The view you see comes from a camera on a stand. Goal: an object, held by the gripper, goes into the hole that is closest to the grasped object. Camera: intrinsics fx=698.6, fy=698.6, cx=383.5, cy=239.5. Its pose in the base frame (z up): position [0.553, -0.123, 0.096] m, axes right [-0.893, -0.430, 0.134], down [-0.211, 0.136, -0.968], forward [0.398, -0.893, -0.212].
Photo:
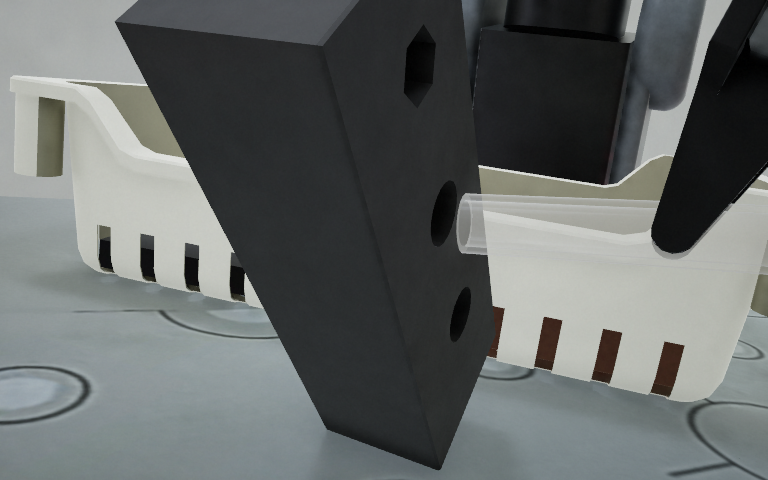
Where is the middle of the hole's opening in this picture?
[444, 213]

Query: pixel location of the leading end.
[464, 223]

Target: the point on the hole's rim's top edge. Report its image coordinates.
[451, 180]

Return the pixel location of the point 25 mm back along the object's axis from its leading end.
[584, 230]

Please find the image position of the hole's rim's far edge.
[454, 216]

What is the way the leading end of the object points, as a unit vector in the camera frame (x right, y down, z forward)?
[-0.93, -0.06, 0.37]

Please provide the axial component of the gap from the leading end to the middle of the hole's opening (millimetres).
1.8

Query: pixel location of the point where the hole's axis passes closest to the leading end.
[452, 215]

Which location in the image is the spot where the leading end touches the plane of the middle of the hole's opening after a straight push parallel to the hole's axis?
[457, 221]

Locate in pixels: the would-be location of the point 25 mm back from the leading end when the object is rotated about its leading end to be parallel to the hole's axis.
[581, 248]

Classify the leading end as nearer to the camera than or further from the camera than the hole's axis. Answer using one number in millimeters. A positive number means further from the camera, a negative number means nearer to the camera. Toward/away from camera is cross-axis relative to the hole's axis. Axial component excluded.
9.4

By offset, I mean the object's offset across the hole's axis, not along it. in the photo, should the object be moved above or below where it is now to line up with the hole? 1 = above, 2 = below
1

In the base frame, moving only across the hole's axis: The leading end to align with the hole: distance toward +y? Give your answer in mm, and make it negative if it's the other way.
9.0

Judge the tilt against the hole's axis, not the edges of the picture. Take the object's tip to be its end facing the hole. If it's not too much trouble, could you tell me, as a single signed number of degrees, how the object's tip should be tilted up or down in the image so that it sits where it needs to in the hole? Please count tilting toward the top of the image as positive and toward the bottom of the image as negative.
+9°

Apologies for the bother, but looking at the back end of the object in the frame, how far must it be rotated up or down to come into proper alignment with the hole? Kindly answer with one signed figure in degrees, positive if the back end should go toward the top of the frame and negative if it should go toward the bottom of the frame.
-9°

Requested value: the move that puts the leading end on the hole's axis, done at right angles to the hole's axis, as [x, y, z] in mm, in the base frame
[0.0, 9.0, 2.7]

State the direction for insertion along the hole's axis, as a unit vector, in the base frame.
[1.00, 0.00, 0.00]
